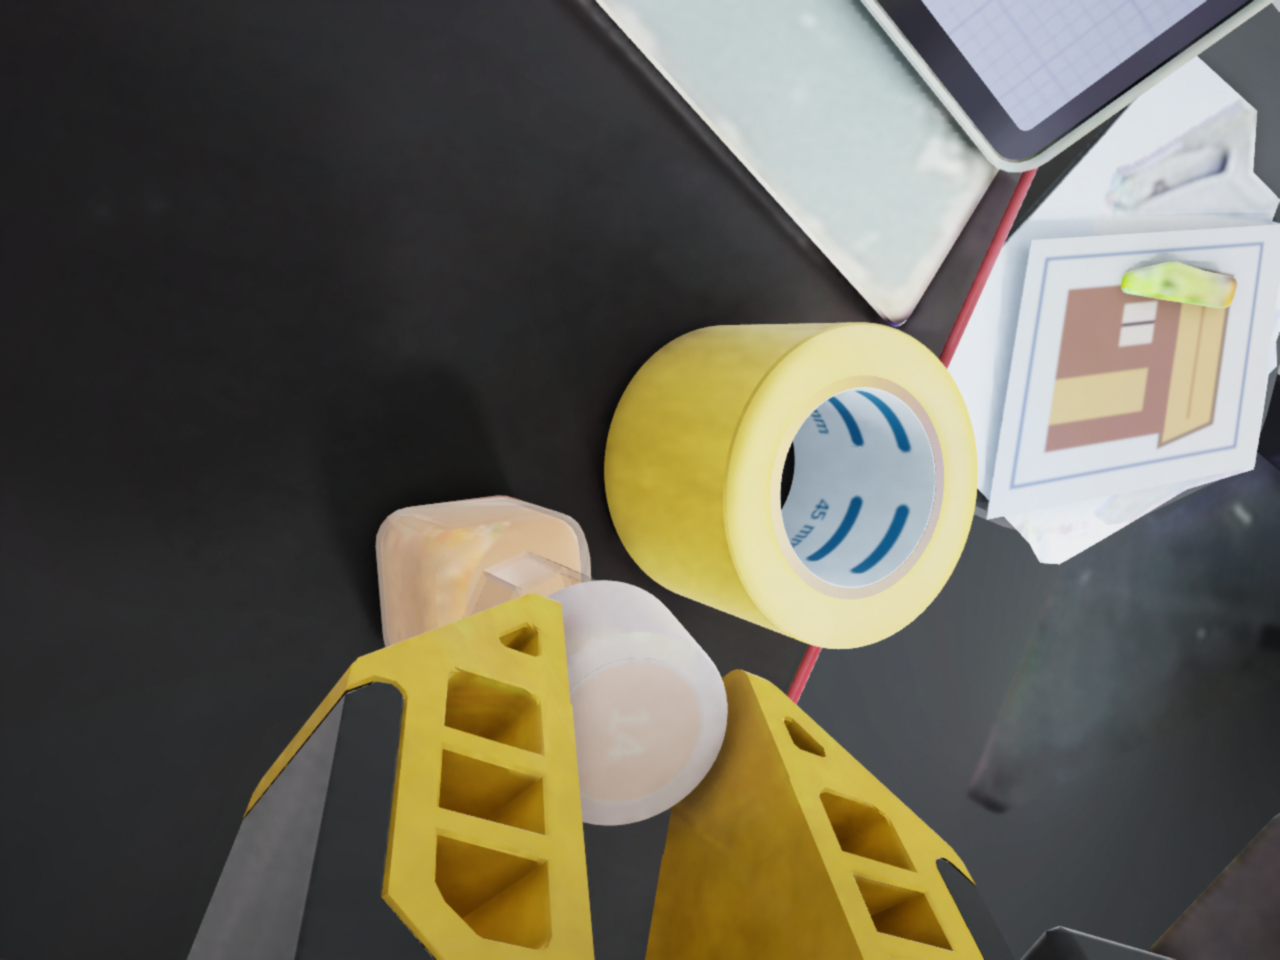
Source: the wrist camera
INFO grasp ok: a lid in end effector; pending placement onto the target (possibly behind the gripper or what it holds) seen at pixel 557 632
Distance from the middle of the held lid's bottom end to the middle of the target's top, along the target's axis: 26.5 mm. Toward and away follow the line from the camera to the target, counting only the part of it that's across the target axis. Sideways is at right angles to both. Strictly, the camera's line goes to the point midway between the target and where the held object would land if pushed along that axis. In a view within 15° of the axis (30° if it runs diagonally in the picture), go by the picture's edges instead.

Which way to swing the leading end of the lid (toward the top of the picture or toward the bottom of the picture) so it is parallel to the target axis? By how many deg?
14° down

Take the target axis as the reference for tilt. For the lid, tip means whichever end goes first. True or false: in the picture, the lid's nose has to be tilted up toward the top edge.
False

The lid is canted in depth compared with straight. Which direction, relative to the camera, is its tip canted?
Away from the camera

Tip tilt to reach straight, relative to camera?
6° toward the camera.

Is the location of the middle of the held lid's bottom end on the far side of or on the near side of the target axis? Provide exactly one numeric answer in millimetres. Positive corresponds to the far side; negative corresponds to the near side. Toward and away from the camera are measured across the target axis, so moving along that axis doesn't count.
-6.9

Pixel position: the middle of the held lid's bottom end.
[592, 671]

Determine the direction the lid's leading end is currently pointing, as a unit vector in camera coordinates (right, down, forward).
[-0.30, -0.26, 0.92]

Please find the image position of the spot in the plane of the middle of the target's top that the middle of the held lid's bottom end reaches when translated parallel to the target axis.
[518, 629]
